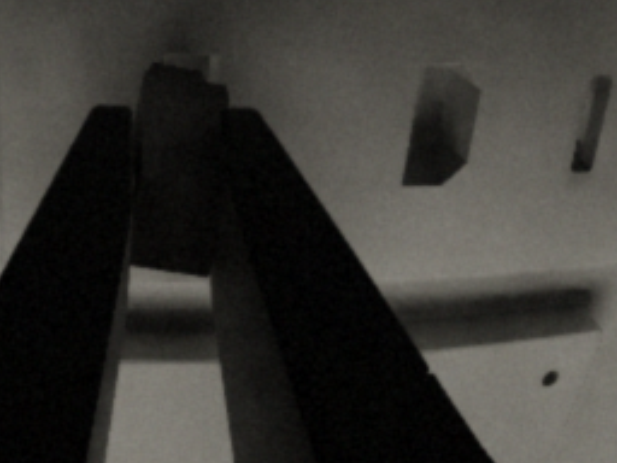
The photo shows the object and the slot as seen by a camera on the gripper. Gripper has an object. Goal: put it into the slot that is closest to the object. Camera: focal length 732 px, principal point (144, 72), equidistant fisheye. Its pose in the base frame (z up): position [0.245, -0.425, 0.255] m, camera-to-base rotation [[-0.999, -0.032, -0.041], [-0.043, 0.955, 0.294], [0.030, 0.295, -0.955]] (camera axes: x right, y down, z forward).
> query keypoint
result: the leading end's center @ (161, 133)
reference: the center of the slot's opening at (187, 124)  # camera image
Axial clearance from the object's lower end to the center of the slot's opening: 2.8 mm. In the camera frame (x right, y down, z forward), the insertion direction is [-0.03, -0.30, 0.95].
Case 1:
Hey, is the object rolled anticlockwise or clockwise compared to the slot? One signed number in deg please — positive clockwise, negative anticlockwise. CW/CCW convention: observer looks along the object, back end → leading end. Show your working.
Across its leading end, its midline runs from (137, 129) to (186, 138)
Matched to the slot, that would run from (136, 133) to (186, 134)
So it's rolled about 9° clockwise
=> 9
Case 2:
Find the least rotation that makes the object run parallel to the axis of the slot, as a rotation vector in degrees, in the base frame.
[-1, 0, 0]
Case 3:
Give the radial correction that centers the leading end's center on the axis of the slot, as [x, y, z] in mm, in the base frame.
[-3.6, -0.3, 0.0]
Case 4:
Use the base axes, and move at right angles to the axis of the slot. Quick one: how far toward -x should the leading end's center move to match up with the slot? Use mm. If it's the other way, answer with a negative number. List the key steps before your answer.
Move to the right ≈ 3.6 mm, along [-0.97, -0.23, 0.00]
Move further from the camera ≈ 0.6 mm, along [-0.23, 0.97, 0.00]
x: 3.6 × -0.97 + 0.6 × -0.23 = -3.6 mm
=> 3.6
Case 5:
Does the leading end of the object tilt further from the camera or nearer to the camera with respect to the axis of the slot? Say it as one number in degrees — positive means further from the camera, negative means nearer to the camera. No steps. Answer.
1
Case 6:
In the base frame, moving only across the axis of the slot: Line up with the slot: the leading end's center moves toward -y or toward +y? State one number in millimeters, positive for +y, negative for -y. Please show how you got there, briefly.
Move to the right ≈ 3.6 mm, along [-0.97, -0.23, 0.00]
Move further from the camera ≈ 0.6 mm, along [-0.23, 0.97, 0.00]
y: 3.6 × -0.23 + 0.6 × 0.97 = -0.2 mm
=> -0.2
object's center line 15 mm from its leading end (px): (168, 182)
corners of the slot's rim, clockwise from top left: (163, 53), (221, 55), (210, 191), (155, 190)
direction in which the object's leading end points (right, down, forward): [-0.03, -0.28, 0.96]
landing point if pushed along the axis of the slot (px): (160, 125)
